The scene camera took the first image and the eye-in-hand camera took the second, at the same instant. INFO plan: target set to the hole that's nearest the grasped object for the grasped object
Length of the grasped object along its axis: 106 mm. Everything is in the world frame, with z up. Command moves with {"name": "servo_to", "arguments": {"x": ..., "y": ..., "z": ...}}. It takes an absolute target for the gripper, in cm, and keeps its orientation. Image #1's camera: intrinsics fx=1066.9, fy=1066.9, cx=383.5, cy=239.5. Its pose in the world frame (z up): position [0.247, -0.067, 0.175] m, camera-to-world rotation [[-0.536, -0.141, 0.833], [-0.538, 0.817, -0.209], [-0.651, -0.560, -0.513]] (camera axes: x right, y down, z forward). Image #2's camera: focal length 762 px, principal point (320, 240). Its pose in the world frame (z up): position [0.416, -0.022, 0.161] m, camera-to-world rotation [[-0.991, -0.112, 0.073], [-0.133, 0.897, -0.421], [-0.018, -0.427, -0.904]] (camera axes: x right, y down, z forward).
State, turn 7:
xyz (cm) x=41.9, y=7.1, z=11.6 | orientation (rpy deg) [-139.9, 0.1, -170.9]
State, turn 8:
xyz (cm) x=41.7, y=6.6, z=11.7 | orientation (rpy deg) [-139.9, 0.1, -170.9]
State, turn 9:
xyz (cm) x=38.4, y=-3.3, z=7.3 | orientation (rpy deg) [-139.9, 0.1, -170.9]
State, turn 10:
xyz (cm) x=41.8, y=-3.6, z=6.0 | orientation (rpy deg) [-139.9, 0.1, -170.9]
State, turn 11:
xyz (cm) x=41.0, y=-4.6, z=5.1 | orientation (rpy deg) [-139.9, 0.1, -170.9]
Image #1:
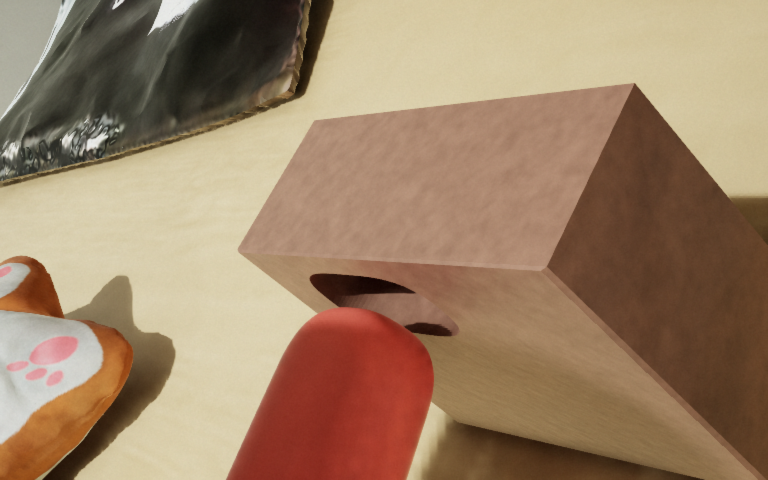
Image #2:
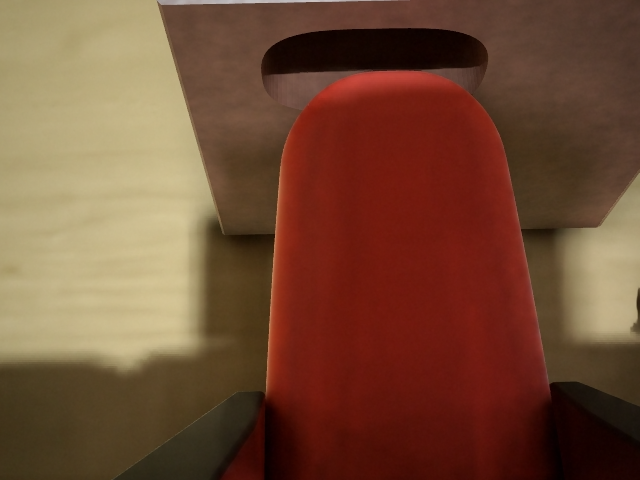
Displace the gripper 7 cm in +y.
{"name": "servo_to", "arguments": {"x": 41.0, "y": 2.4, "z": 5.1}}
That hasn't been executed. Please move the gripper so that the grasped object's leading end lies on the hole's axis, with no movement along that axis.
{"name": "servo_to", "arguments": {"x": 41.2, "y": -4.6, "z": 5.0}}
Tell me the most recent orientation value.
[-139.9, 0.1, -170.9]
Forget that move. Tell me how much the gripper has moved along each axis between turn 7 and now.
x=-0.9, y=-11.7, z=-6.5
